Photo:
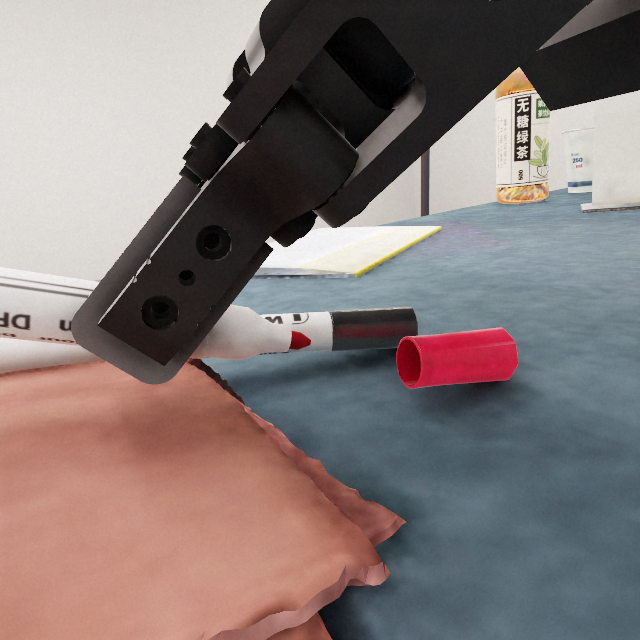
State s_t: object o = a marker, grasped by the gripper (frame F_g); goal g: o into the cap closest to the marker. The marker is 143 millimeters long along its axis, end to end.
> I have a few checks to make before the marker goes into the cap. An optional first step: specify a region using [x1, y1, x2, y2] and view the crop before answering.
[170, 160, 460, 450]
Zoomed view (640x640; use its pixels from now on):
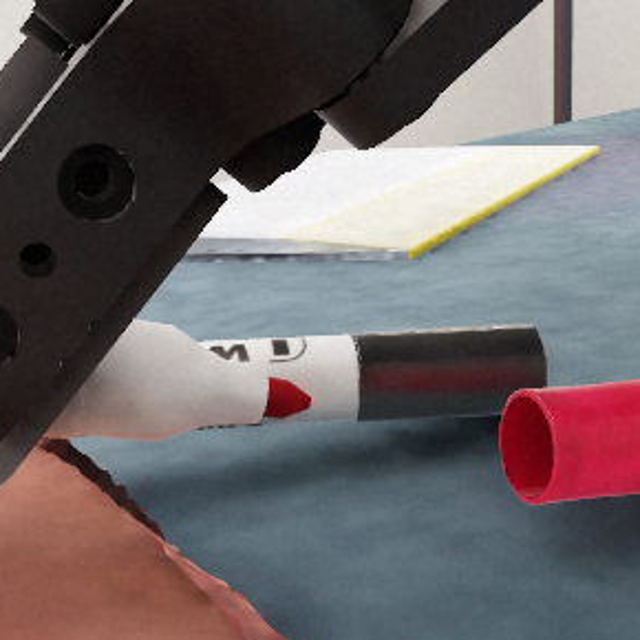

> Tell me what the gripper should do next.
Swing the marker's tail end 10.7° toward the bottom of the picture and 3.4° away from the viewer, pivoting on its leading end. Shift the marker 7.5 mm toward the bottom of the picture and 3.0 mm away from the viewer. Then slide it straight in.

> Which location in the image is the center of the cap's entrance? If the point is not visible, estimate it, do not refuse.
[526, 446]

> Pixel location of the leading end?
[308, 402]

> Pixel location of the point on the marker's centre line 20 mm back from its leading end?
[136, 379]

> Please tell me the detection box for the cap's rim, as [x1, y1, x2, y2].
[501, 395, 553, 498]

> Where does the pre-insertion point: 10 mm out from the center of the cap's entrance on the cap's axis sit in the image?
[454, 453]

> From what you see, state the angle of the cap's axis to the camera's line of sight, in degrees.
60.7°

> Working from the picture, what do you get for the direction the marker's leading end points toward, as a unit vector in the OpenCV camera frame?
[0.92, 0.14, 0.35]

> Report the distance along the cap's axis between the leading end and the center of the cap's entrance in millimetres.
29.3 mm

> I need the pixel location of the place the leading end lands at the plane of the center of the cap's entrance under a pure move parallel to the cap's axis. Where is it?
[532, 386]
